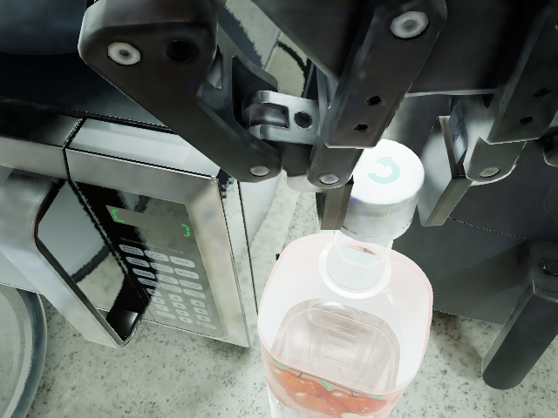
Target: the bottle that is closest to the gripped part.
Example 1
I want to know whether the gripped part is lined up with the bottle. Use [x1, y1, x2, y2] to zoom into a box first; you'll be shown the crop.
[280, 150, 430, 300]
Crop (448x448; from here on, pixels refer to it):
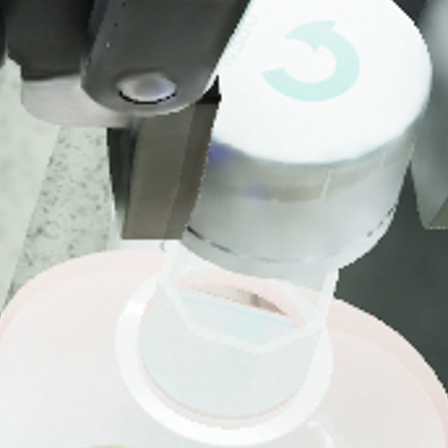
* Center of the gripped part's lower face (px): (269, 177)
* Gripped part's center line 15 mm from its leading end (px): (285, 102)
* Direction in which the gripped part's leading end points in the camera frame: [0.04, 0.58, 0.82]
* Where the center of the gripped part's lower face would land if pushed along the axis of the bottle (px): (244, 284)
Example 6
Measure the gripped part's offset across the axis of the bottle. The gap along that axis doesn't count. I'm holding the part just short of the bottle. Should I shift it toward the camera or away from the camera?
I should shift it away from the camera.
